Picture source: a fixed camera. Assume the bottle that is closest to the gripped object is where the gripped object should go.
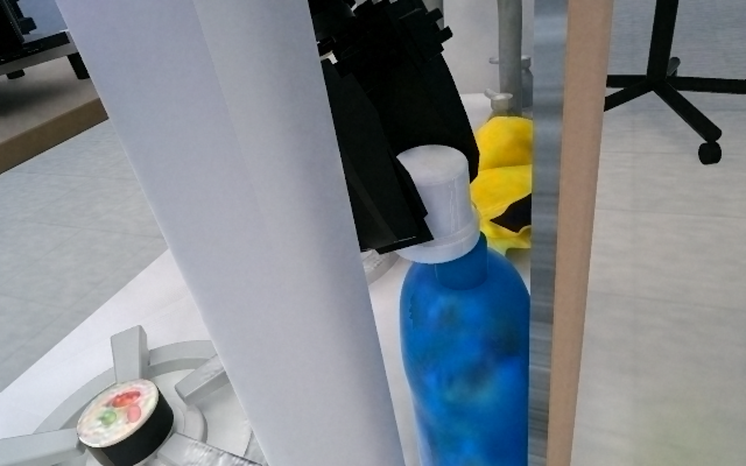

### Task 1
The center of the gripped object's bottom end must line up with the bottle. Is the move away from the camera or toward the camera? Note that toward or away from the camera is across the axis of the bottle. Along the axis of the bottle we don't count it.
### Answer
Away
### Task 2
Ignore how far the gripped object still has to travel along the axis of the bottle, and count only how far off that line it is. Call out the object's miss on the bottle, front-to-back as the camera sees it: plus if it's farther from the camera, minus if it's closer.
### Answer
-1 mm
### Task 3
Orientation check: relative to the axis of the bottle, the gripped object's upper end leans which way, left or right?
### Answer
Right
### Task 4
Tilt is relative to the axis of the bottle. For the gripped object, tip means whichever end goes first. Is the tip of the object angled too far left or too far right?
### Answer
Too far left
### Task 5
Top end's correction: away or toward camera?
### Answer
away
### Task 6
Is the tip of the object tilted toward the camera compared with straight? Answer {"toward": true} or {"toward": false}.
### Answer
{"toward": false}
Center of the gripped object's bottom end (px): (433, 235)
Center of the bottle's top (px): (459, 239)
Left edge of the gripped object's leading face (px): (388, 238)
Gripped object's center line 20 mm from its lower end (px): (428, 173)
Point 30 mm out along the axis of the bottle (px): (451, 143)
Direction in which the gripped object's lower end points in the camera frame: [0.14, 0.80, 0.59]
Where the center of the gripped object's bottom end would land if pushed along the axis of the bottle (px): (434, 244)
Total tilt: 3°
